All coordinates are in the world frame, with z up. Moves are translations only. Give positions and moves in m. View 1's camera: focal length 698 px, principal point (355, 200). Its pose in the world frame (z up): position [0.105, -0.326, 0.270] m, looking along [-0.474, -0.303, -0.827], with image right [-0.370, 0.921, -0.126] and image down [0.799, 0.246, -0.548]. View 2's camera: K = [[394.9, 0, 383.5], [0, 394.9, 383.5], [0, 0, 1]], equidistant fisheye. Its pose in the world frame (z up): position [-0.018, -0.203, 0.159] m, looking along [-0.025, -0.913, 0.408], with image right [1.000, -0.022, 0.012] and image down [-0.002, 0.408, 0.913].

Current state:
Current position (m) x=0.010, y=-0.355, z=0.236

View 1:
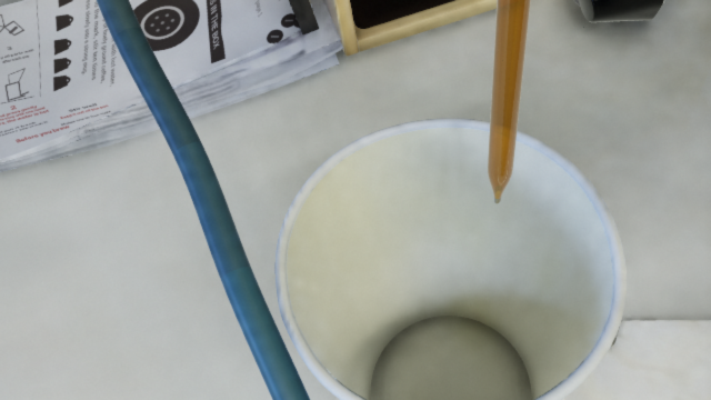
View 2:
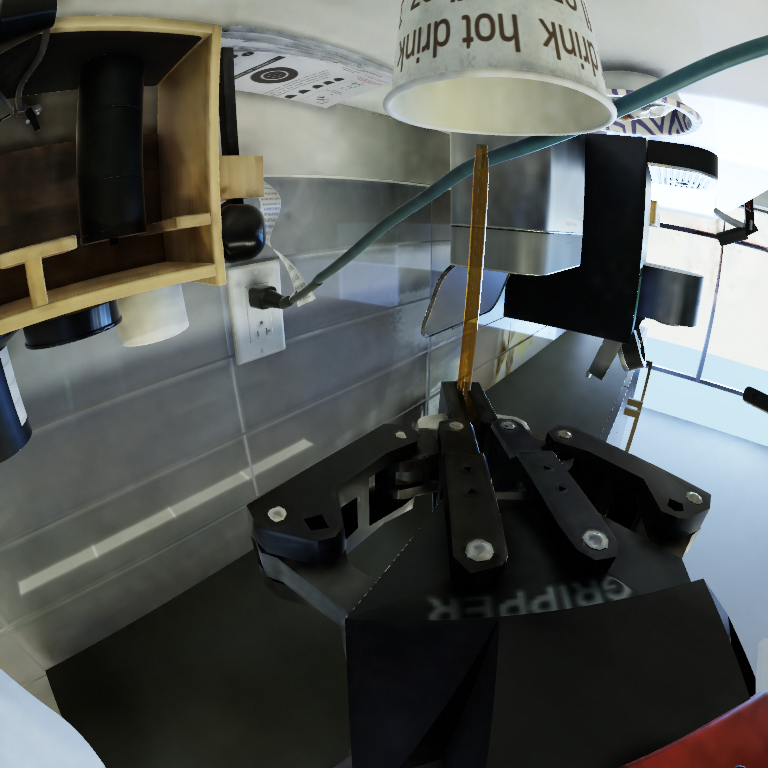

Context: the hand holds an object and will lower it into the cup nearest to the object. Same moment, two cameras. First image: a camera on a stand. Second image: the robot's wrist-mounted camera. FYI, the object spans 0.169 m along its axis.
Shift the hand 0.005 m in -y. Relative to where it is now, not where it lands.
x=0.000, y=-0.005, z=0.000
